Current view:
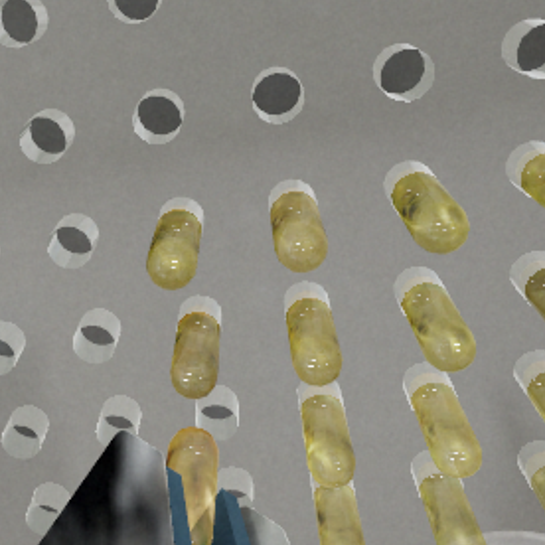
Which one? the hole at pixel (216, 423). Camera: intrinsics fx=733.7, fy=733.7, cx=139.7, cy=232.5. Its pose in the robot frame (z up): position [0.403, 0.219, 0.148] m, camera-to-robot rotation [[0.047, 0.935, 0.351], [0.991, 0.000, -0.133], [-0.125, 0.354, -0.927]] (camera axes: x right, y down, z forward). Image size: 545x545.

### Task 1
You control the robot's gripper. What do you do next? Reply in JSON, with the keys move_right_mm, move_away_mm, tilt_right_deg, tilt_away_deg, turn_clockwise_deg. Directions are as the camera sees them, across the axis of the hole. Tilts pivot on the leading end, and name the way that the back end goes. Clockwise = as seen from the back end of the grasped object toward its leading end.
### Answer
{"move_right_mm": 2.8, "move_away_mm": 10.0, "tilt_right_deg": 0, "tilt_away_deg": -4, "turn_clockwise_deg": 0}
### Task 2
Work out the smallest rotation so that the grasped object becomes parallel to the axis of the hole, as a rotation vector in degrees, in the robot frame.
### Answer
[-1, -4, 0]
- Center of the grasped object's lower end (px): (194, 435)
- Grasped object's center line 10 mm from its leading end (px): (188, 496)
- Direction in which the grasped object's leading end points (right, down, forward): [0.13, -0.41, 0.90]
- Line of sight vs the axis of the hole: 35°
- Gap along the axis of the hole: 17 mm
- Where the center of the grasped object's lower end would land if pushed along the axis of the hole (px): (201, 362)
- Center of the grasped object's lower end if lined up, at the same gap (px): (212, 503)
